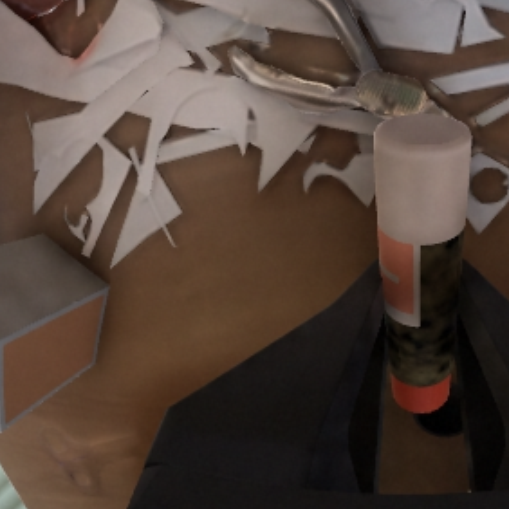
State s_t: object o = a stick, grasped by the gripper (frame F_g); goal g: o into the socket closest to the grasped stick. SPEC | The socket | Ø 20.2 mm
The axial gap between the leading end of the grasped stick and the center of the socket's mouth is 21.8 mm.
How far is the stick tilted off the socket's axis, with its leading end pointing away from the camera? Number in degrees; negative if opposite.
-4
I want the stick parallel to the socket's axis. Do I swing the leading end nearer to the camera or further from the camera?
further
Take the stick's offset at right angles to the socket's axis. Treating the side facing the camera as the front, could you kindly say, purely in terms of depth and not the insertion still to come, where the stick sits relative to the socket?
In front of it
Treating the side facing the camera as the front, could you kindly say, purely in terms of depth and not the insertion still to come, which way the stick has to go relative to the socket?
Toward the back
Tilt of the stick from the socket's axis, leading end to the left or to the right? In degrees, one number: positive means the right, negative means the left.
0
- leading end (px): [420, 391]
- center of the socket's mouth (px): [444, 408]
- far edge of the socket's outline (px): [445, 384]
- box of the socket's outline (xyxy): [415, 384, 474, 434]
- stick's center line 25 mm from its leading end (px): [420, 337]
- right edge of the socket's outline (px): [474, 409]
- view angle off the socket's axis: 28 degrees
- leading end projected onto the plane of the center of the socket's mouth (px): [420, 422]
